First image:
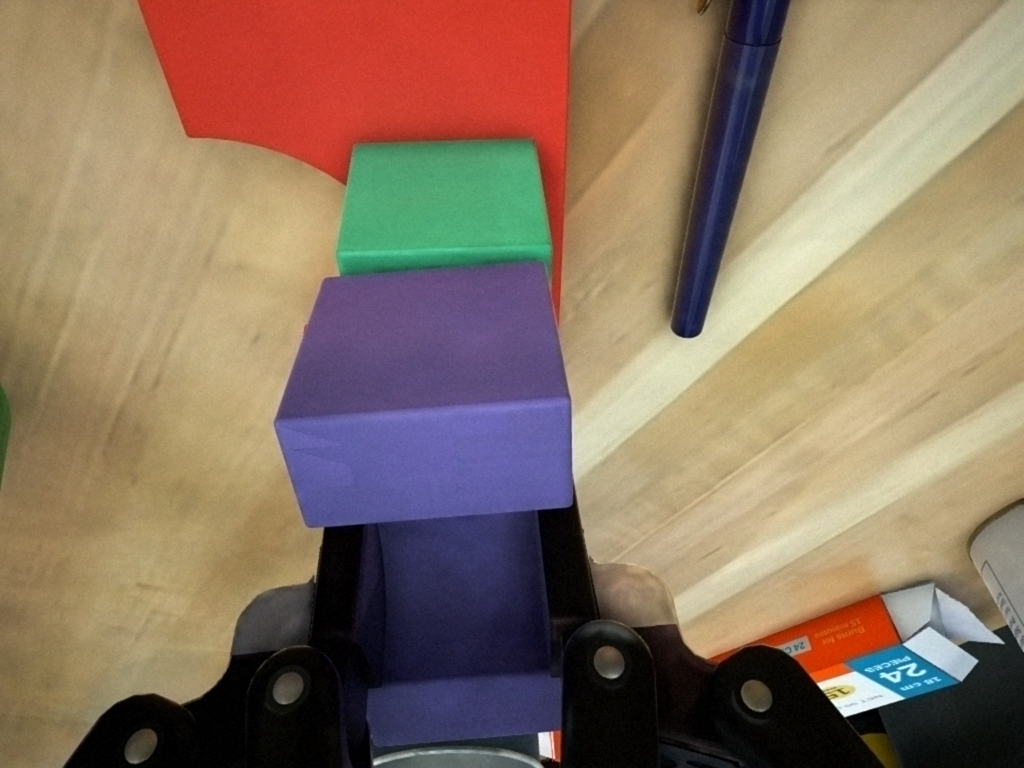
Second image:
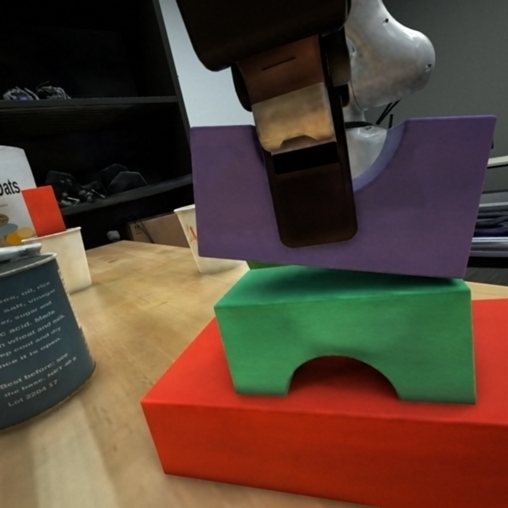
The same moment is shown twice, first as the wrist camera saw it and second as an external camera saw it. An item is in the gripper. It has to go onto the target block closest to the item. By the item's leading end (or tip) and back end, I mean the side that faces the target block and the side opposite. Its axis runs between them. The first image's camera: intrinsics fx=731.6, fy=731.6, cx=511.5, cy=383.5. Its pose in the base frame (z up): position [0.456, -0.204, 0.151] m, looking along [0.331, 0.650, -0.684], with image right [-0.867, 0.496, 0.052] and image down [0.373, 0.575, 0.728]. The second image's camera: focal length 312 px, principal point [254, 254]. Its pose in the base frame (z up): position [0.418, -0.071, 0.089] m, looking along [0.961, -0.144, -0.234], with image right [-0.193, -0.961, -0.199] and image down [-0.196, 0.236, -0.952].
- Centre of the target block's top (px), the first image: [459, 400]
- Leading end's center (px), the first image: [457, 442]
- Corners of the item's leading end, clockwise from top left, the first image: [321, 275], [546, 257], [556, 564], [391, 578]
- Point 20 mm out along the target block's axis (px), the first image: [459, 480]
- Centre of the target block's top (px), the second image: [329, 275]
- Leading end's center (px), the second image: [321, 249]
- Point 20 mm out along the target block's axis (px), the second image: [321, 219]
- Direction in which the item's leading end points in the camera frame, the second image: [0.01, 0.95, 0.31]
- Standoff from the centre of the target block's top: 9.7 mm
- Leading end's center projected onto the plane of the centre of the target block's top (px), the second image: [325, 275]
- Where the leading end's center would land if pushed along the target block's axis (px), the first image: [457, 405]
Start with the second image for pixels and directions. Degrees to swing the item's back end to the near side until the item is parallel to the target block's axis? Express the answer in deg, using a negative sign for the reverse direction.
-2
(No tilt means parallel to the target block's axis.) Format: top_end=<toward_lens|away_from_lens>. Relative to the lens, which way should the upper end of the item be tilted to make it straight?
top_end=away_from_lens
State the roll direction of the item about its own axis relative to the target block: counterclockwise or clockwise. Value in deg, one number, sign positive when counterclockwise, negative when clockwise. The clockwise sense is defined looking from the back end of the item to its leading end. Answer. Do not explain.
2
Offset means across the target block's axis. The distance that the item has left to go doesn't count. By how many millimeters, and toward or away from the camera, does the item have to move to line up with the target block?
0.7 mm toward the camera.
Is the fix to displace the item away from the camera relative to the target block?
No
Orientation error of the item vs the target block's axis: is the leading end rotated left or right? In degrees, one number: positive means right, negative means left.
-12
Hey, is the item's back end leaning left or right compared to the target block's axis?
Right
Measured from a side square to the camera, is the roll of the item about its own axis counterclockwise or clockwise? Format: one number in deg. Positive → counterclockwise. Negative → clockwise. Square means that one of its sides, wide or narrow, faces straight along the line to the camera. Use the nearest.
-3
